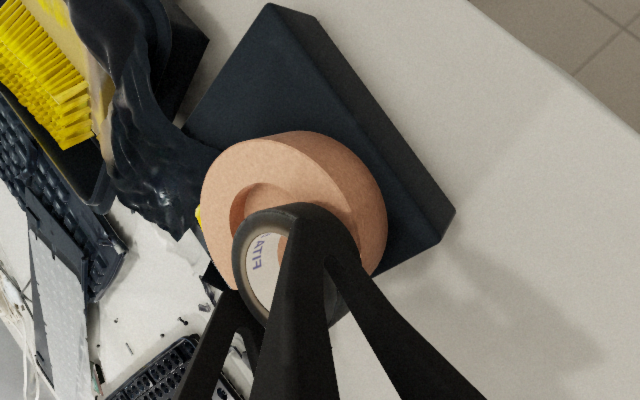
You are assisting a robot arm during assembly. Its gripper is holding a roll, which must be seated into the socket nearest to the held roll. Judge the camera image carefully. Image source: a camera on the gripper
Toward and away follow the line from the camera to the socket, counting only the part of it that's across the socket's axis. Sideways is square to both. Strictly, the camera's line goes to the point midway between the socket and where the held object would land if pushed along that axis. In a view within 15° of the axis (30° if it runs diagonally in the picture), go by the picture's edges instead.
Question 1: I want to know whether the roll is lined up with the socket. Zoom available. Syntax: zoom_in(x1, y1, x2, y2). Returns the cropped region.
zoom_in(110, 50, 460, 400)
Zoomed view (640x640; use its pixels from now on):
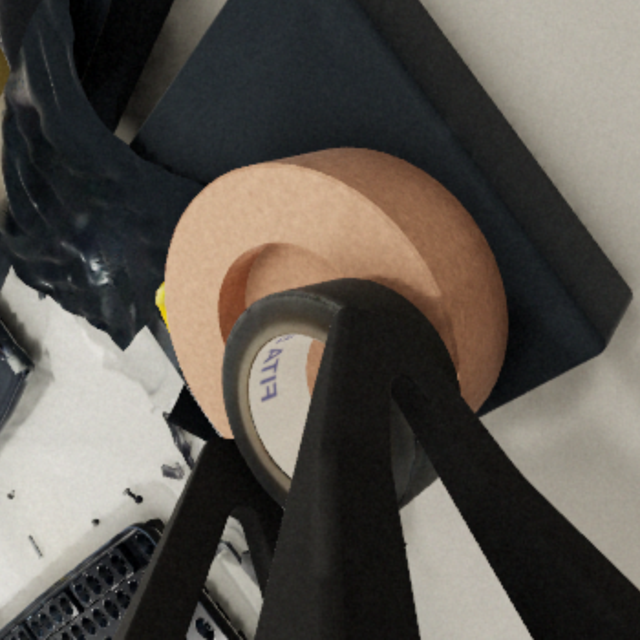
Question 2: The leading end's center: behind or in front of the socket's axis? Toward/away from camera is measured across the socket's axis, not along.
In front
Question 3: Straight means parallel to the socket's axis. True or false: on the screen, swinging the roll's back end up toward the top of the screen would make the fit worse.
True
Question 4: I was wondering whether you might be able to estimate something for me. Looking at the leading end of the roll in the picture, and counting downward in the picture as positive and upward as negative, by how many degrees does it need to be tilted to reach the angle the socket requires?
-8°
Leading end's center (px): x=359, y=394
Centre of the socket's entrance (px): x=292, y=344
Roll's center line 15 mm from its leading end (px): x=314, y=418
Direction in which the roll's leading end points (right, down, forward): [0.57, -0.17, 0.81]
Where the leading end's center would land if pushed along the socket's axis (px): x=383, y=374
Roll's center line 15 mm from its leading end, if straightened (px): x=319, y=426
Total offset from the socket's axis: 26.3 mm
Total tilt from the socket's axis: 8 degrees
